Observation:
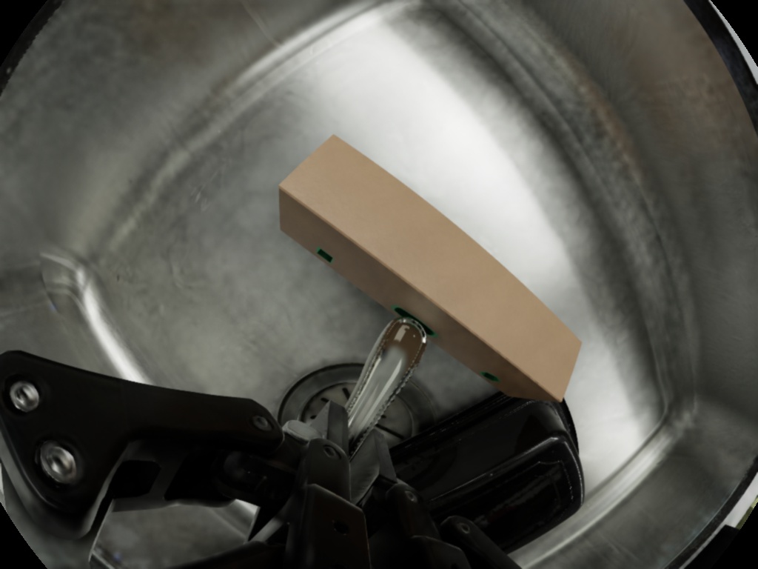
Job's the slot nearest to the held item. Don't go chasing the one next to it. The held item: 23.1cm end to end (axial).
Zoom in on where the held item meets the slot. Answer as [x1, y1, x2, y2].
[320, 260, 520, 460]
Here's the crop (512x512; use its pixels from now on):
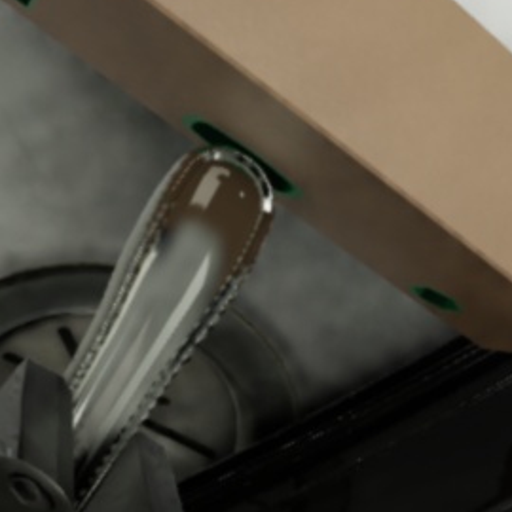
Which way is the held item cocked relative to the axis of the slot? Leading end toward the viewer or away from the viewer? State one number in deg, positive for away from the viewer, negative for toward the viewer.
13
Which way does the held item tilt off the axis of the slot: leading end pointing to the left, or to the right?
Left
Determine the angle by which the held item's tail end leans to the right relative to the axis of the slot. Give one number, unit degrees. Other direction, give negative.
2
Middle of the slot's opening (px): (243, 158)
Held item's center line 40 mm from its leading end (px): (130, 353)
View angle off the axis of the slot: 72°
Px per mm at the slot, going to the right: 5.6
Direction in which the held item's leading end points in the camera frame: [0.48, -0.68, 0.55]
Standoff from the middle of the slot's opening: 0.6 mm
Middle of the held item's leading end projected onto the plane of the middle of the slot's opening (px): (244, 158)
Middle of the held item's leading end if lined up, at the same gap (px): (241, 161)
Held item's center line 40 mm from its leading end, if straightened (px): (120, 355)
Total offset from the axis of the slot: 0.6 mm
